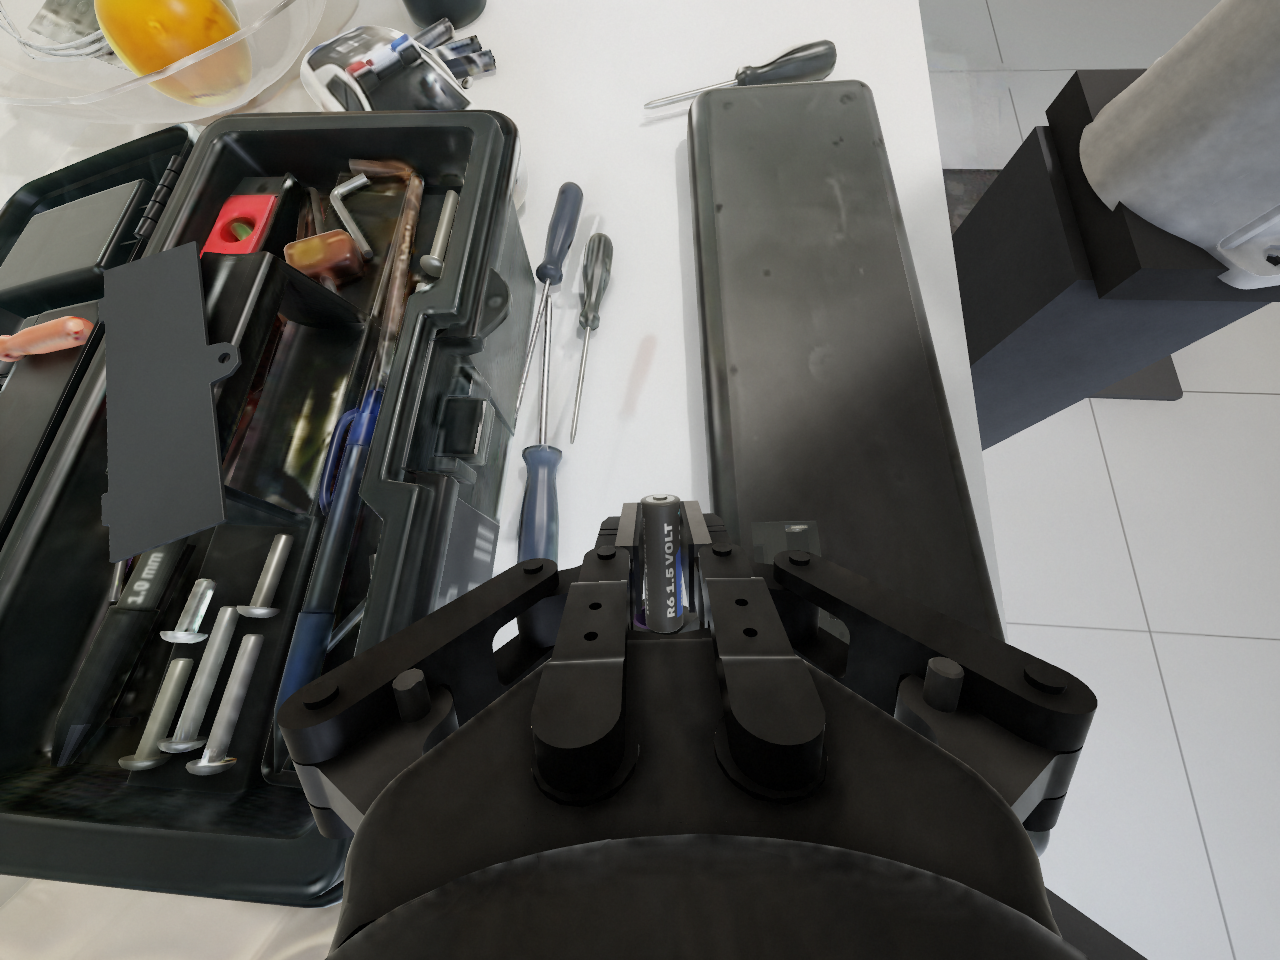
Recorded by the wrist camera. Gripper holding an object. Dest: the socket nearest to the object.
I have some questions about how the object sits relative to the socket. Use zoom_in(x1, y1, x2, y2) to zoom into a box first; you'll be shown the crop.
zoom_in(530, 470, 750, 690)
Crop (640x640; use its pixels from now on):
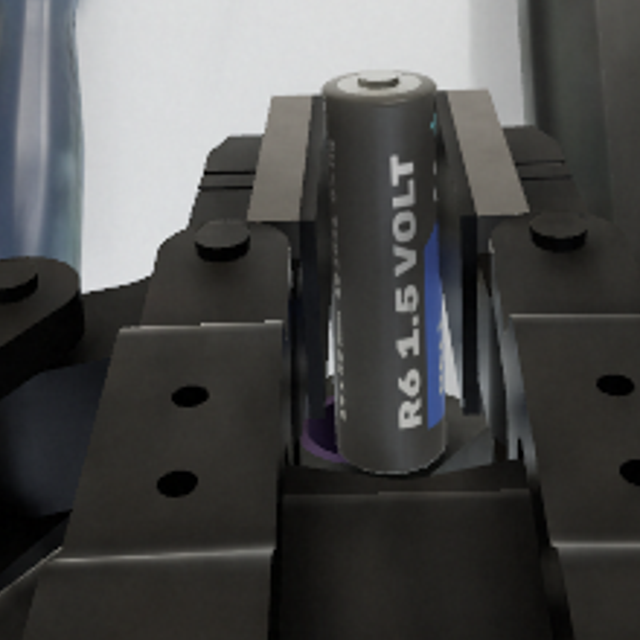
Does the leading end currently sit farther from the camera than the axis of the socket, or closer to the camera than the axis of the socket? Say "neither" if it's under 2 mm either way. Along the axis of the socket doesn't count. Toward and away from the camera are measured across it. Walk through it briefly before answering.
Leading end at (391, 446), socket at (362, 426)
Gap along the axis ≈ 1.0 mm
Pushed straight in, it lands at (391, 453)
Its miss has a component of 27.8 px closer to the camera
Scale that way ≈ 4.08 px/mm
Offset = 27.8 / 4.08 = 6.8 mm
=> Closer
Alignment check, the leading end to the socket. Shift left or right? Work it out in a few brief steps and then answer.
Leading end at (391, 446), socket at (362, 426)
Gap along the axis ≈ 1.0 mm
Pushed straight in, it lands at (391, 453)
Its miss has a component of 28.5 px right
Scale that way ≈ 7.62 px/mm
Offset = 28.5 / 7.62 = 3.7 mm
=> Left
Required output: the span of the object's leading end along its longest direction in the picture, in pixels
109
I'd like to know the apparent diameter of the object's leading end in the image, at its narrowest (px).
59
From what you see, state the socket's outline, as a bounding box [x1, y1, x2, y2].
[306, 398, 418, 456]
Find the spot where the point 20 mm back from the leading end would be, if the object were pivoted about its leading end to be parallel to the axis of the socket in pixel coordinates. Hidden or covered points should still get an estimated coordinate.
(387, 302)
